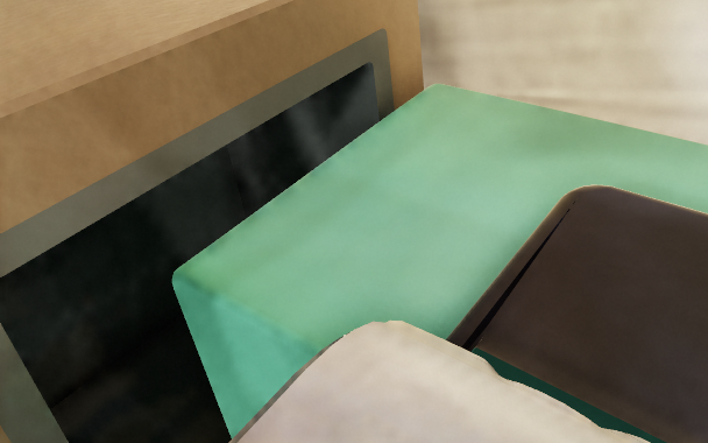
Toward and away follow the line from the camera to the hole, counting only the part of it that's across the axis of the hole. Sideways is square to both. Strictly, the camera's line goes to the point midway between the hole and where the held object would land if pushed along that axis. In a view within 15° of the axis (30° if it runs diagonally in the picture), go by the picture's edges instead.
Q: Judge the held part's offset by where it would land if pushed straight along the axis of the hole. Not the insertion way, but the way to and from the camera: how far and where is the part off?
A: 7.3 mm too far from the camera
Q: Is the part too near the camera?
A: No
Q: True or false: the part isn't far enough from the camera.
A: False
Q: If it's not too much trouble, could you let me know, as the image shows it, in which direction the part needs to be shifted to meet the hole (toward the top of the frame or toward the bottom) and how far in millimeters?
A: Toward the bottom of the frame, 5.9 mm
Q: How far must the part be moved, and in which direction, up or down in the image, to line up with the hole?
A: 5.9 mm down
